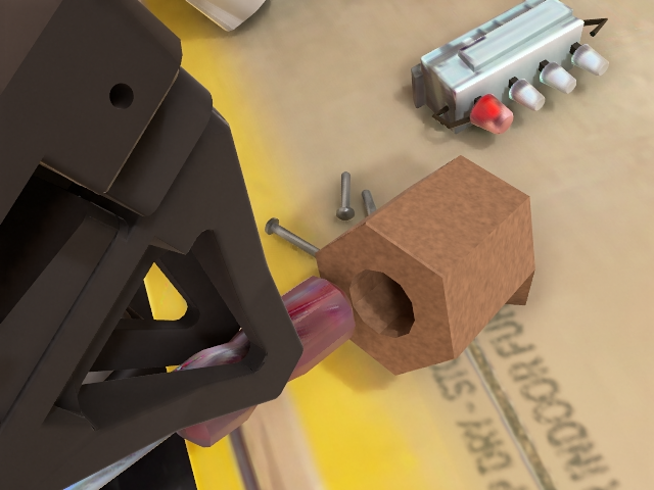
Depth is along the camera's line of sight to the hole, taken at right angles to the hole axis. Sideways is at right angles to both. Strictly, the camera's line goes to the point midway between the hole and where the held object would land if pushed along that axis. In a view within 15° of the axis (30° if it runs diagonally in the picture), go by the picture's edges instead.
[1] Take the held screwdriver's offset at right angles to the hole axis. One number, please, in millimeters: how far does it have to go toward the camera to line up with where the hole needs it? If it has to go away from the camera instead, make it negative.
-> +10.6 mm
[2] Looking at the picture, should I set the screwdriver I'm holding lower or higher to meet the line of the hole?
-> lower
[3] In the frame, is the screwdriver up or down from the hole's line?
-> It's up from the line in the frame.
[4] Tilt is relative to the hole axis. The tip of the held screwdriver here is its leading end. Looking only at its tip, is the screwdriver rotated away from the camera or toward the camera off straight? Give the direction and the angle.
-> Toward the camera, 6°
